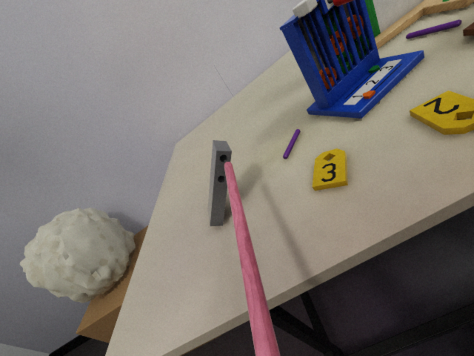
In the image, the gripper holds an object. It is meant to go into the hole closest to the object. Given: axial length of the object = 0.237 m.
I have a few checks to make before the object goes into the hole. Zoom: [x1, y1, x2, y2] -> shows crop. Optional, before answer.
[190, 100, 290, 200]
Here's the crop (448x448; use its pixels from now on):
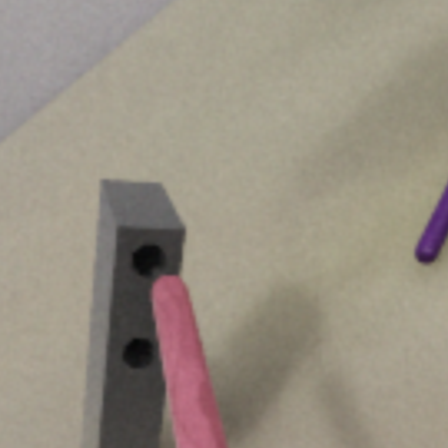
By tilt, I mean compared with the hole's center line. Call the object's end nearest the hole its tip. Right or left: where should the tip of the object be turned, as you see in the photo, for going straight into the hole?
left
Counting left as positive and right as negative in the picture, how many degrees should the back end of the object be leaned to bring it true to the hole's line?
-5°
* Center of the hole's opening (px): (148, 261)
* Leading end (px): (167, 280)
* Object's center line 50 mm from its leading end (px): (187, 376)
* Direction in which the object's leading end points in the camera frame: [-0.13, -0.48, 0.87]
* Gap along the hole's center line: 14.3 mm
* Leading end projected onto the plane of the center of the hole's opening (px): (158, 259)
